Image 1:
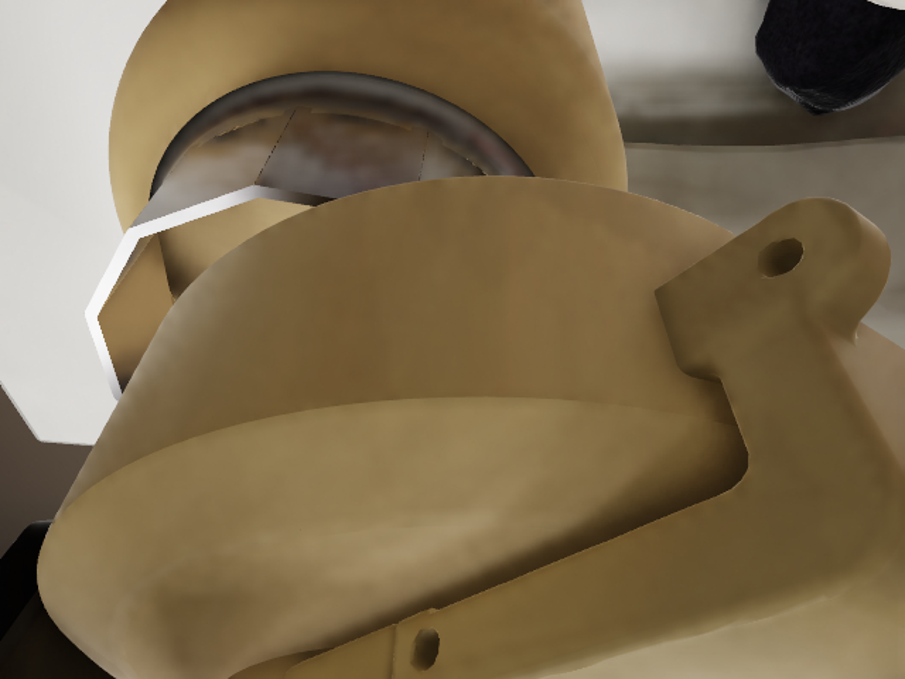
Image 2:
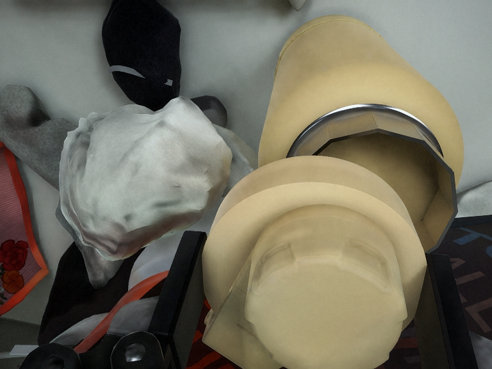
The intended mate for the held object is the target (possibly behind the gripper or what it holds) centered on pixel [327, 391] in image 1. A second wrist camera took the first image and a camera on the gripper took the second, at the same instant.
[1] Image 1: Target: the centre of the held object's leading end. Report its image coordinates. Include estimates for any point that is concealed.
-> (483, 467)
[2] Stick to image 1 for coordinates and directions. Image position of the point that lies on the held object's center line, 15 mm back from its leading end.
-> (483, 610)
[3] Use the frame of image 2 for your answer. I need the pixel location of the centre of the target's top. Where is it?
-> (369, 209)
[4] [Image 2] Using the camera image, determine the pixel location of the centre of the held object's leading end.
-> (309, 246)
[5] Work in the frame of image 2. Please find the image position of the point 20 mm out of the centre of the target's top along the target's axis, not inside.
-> (377, 239)
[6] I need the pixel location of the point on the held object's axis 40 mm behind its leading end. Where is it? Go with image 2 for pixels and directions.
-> (308, 332)
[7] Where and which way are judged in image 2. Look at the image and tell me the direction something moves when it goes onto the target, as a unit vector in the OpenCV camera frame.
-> [0.12, -0.45, 0.89]
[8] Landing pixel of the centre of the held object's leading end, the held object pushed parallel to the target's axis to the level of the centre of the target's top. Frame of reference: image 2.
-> (308, 220)
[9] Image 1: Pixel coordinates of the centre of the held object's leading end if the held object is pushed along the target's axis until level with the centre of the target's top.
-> (486, 354)
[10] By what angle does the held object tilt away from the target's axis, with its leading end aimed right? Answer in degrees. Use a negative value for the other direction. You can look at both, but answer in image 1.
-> -0.9
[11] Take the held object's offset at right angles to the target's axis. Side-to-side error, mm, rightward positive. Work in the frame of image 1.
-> 19.8 mm
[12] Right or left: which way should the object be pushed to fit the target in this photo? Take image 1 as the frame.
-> It should be pushed to the left.
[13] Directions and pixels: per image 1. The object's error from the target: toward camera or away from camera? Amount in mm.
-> Toward camera, 11.7 mm.
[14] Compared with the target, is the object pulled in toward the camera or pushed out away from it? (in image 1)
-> Pulled in
